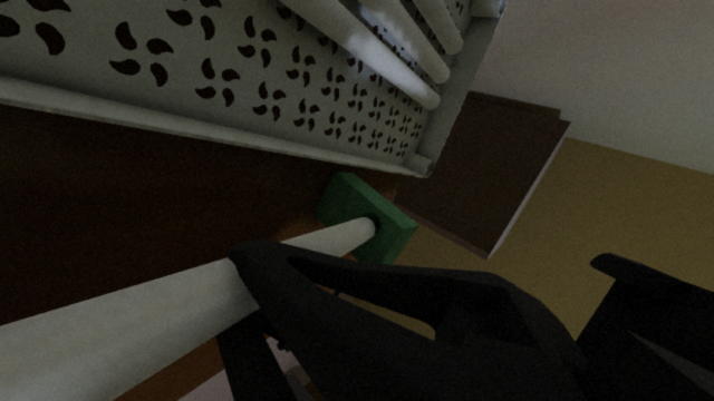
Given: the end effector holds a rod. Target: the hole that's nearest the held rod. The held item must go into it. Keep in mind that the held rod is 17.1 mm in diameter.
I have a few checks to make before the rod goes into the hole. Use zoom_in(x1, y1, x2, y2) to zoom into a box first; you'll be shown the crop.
zoom_in(280, 160, 400, 280)
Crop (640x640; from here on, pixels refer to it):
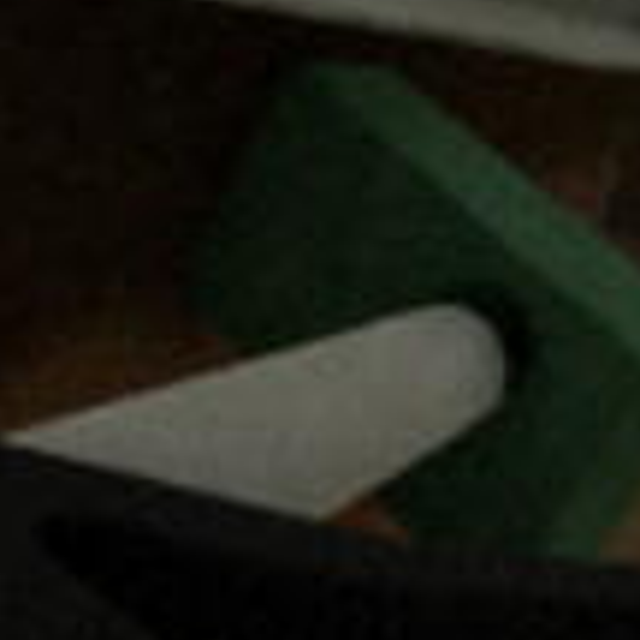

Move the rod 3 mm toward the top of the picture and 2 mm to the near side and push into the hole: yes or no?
No. Tilt the rod's rear end 4 deg toward the top of the picture and 17 deg to the far side, pivoting on its leading end. Then make that move, and guide it straight in.
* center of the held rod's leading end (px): [446, 366]
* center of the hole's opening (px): [477, 342]
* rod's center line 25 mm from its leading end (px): [386, 394]
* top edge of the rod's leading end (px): [434, 305]
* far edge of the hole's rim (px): [426, 351]
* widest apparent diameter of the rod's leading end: 125 px
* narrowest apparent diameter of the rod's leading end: 116 px
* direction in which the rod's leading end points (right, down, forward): [0.32, -0.03, 0.95]
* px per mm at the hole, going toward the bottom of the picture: 7.1
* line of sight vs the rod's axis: 19 deg
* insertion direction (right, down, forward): [0.59, -0.02, 0.81]
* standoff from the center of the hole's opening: 5 mm
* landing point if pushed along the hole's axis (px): [467, 362]
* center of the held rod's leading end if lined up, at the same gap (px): [456, 345]
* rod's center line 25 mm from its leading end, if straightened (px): [333, 388]
